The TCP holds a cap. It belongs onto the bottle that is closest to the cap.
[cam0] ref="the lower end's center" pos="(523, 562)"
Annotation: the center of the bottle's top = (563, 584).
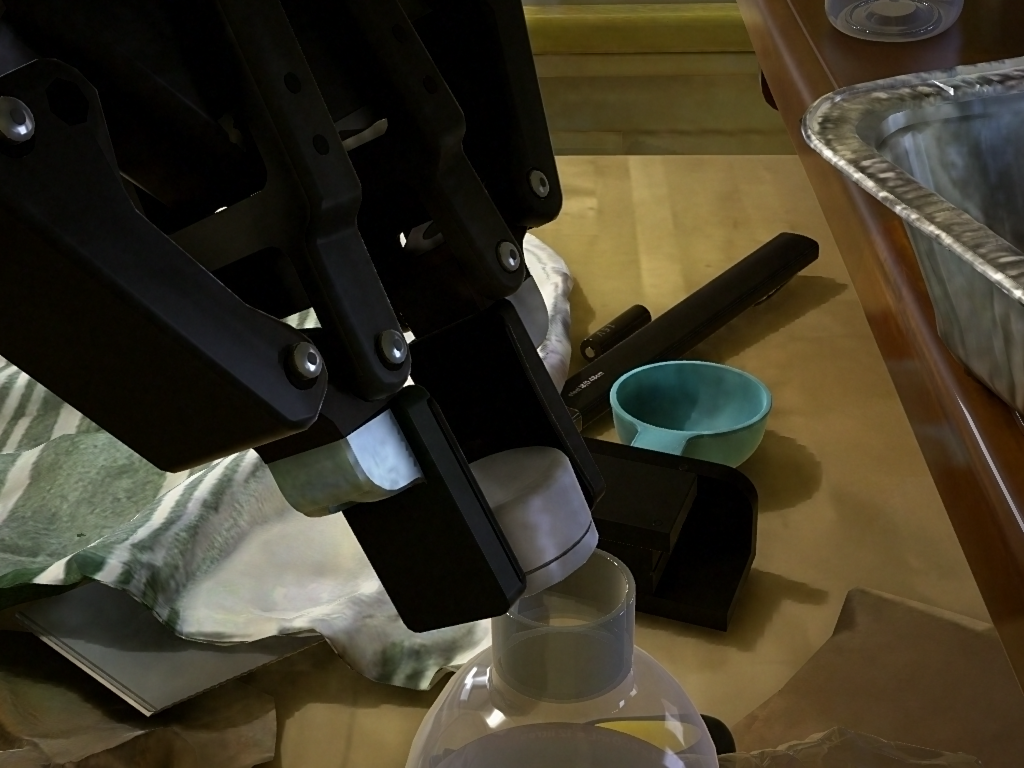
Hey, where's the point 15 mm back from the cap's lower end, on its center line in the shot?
(491, 482)
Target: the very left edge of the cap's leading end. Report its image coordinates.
(446, 587)
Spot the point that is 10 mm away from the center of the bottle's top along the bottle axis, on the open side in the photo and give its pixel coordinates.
(563, 537)
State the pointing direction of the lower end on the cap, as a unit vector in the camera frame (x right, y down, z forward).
[0.34, 0.90, 0.28]
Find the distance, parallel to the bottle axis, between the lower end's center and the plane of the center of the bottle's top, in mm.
15 mm
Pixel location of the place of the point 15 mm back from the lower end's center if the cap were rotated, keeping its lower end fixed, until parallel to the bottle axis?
(522, 485)
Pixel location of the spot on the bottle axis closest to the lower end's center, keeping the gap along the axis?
(563, 515)
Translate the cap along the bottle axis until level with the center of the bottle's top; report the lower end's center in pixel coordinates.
(524, 634)
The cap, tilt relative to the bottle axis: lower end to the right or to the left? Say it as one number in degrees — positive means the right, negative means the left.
20
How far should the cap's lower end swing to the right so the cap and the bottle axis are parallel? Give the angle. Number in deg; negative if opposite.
-20
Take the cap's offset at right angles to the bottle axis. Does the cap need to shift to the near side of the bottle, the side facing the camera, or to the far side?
far
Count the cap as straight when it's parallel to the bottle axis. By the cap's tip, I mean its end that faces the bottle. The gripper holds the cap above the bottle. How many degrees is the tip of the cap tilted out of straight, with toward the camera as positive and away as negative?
+11°
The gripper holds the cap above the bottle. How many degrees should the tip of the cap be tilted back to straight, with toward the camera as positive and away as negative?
-11°
